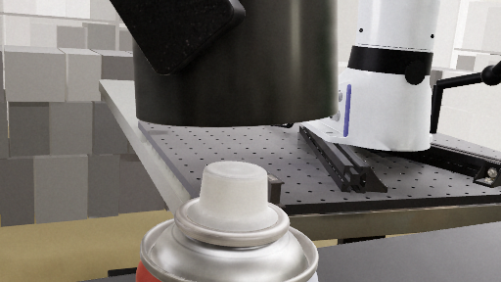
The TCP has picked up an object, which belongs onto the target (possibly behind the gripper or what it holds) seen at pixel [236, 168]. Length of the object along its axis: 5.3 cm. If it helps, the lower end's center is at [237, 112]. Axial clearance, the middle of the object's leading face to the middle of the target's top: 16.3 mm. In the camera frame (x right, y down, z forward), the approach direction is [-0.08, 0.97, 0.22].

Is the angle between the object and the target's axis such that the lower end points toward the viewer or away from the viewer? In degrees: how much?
toward, 3°

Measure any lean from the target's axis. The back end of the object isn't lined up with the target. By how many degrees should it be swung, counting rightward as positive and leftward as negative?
+6°

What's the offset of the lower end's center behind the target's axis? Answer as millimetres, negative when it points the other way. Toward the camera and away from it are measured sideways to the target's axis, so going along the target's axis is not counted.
-3

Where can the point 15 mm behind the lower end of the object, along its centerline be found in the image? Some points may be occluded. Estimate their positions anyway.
[236, 54]

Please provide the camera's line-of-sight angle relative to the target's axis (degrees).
74°

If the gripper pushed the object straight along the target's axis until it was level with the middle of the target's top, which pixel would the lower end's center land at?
[233, 172]
